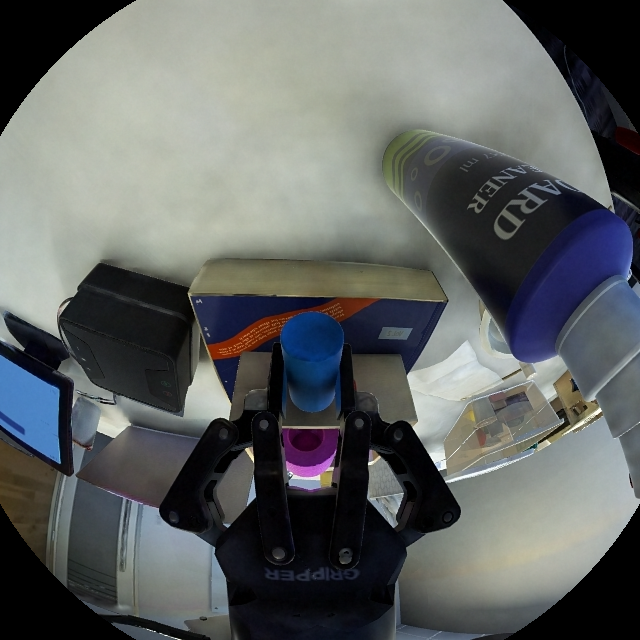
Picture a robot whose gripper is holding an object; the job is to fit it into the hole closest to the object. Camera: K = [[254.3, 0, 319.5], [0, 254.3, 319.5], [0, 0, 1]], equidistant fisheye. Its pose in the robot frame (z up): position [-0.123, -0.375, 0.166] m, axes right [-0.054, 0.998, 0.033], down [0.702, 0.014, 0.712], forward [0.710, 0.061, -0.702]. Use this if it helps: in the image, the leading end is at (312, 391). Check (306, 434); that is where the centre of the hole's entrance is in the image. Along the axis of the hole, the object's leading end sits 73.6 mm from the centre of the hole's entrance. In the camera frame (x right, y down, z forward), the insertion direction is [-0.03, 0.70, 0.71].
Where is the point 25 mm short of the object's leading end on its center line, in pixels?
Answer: (312, 372)
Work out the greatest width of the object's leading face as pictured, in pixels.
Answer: 45
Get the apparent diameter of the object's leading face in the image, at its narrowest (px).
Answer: 41
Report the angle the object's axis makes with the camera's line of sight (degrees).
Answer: 26
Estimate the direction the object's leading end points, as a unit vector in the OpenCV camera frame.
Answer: [-0.02, 0.66, 0.75]
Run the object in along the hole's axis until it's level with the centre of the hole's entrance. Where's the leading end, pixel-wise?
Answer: (311, 430)
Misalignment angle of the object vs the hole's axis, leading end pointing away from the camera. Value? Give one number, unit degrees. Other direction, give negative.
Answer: +3
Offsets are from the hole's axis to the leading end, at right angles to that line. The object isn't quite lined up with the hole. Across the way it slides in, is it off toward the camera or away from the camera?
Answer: away
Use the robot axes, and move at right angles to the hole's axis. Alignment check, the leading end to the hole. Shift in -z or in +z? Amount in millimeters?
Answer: 4.8 mm +z
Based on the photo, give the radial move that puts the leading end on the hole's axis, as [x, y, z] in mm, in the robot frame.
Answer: [0.1, -5.3, 4.8]
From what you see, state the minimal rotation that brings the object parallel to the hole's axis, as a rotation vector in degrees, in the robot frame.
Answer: [0, -3, -1]
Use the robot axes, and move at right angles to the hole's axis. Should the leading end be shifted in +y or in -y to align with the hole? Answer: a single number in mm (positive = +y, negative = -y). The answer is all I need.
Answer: -5.3
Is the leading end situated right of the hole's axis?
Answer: Yes
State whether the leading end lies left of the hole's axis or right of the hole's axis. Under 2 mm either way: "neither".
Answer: Right
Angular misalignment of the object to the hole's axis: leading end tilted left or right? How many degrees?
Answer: 1 degree right
